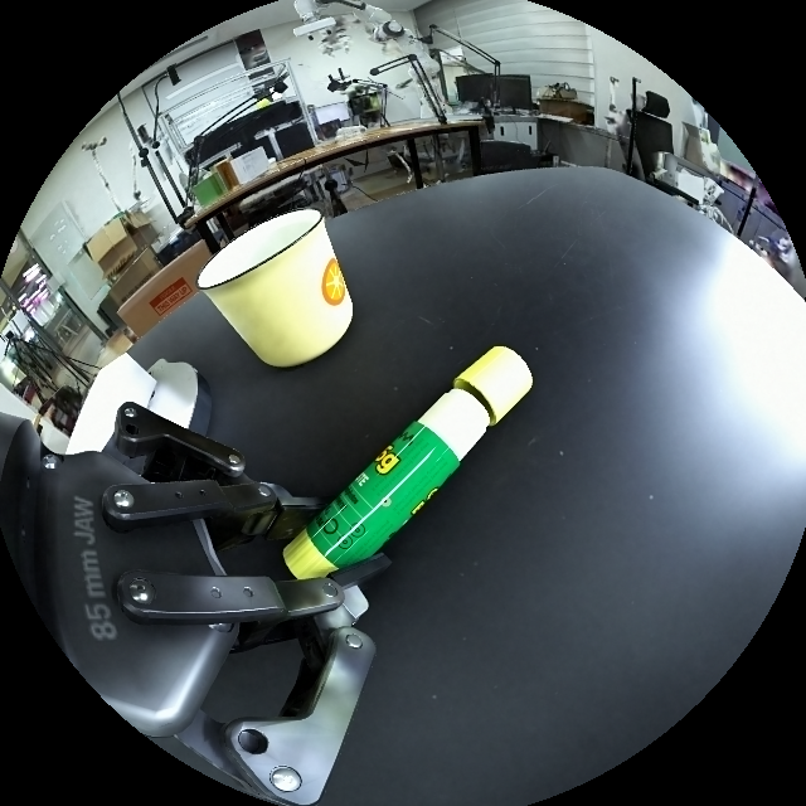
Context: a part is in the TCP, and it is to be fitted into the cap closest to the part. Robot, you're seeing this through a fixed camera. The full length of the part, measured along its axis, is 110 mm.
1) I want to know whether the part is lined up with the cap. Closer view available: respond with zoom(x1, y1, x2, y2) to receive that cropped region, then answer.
zoom(310, 310, 560, 560)
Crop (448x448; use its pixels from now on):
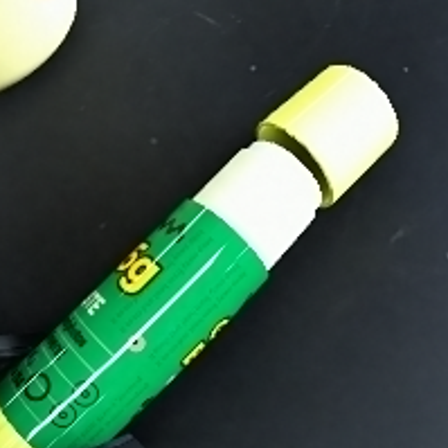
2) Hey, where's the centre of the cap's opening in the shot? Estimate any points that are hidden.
(293, 166)
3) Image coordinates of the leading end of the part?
(286, 173)
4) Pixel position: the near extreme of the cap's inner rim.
(309, 151)
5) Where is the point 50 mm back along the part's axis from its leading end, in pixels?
(158, 309)
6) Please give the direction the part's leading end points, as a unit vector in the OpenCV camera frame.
[0.69, -0.68, 0.24]
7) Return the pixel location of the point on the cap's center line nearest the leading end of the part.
(284, 174)
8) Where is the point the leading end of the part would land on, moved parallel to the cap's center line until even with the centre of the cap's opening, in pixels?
(295, 165)
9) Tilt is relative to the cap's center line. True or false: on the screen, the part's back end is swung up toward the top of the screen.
False
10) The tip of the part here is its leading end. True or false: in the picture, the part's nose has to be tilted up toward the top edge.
False
